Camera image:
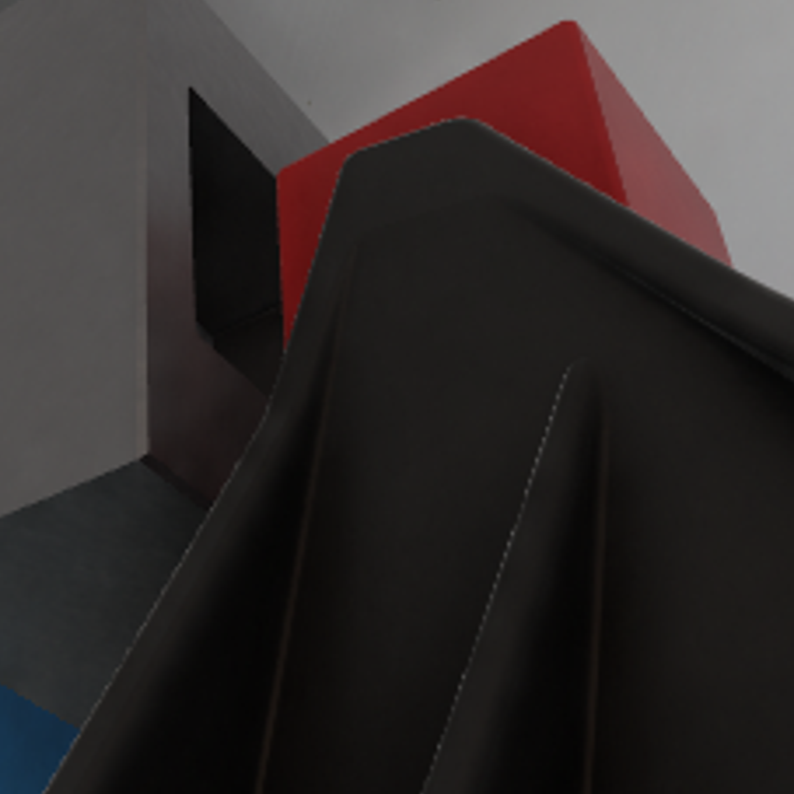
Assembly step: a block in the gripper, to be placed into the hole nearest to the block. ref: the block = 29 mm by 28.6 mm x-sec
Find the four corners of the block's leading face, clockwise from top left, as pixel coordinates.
(272, 169), (441, 343), (477, 589), (284, 427)
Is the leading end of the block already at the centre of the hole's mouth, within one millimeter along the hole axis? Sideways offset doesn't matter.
no
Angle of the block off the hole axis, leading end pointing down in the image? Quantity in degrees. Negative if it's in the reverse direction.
0
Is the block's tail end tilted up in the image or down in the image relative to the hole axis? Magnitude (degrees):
0°
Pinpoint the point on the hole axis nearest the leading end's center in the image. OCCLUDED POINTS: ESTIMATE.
(330, 274)
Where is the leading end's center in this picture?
(373, 380)
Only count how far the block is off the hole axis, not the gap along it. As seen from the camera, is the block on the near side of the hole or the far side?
near
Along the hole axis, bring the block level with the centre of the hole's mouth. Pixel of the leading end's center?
(330, 400)
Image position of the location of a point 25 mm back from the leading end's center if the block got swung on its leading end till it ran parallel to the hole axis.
(634, 255)
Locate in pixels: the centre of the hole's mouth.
(288, 295)
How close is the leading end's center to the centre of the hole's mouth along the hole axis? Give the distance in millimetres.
4.4 mm
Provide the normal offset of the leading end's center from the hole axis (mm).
10.1 mm
